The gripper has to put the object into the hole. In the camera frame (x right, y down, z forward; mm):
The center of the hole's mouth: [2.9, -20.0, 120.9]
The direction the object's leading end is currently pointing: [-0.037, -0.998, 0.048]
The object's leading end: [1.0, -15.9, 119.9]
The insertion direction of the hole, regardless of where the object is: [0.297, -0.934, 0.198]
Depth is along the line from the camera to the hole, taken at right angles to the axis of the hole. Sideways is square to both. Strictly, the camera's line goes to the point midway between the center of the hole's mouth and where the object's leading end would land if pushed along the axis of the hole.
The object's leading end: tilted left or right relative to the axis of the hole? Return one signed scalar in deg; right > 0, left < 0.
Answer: -20
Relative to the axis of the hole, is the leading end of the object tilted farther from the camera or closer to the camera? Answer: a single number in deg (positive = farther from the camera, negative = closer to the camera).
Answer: -8
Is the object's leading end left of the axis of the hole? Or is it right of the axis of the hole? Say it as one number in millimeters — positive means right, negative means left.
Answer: -0.5
